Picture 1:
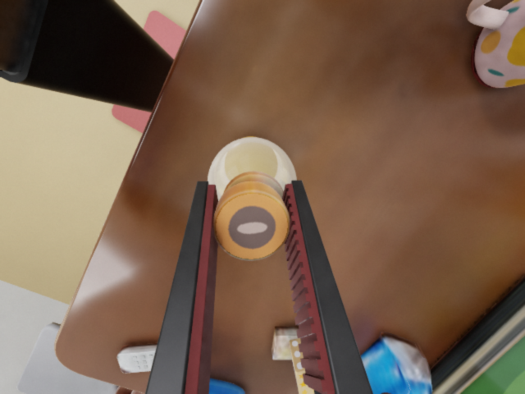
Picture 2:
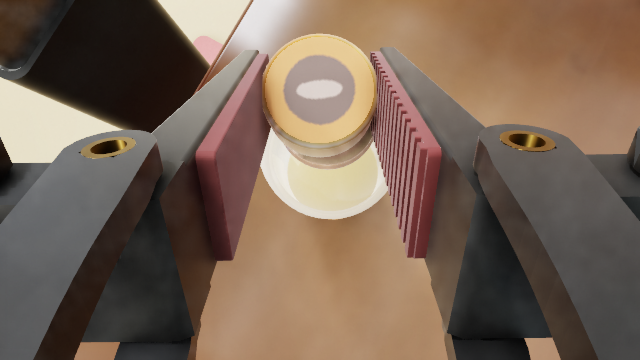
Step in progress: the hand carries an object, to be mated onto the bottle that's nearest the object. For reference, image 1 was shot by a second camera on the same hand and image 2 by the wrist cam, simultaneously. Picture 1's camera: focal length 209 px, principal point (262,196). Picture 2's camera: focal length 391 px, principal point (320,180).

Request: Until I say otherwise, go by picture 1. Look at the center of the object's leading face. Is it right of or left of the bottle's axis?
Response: left
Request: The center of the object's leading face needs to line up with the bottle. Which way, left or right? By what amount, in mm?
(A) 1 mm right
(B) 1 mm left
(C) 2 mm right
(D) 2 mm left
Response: C
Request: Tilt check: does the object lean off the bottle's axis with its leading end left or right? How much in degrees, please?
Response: left, 2 degrees
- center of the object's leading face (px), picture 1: (250,215)
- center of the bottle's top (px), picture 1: (254,205)
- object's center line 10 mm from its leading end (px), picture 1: (251,224)
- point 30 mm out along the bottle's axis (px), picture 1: (256,231)
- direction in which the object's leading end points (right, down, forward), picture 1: [-0.09, -0.30, 0.95]
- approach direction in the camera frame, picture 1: [-0.06, -0.29, 0.96]
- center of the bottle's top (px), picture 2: (327,115)
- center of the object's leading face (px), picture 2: (320,104)
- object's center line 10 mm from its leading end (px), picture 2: (319,93)
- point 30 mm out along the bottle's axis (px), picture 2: (324,83)
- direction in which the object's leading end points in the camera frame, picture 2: [0.01, 0.09, 1.00]
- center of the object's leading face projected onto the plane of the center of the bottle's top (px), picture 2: (321,115)
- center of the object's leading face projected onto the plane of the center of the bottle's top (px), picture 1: (250,205)
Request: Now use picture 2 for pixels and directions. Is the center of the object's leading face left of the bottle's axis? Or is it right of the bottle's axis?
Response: left
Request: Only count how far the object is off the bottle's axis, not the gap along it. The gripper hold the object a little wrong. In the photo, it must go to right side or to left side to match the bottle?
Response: Right side
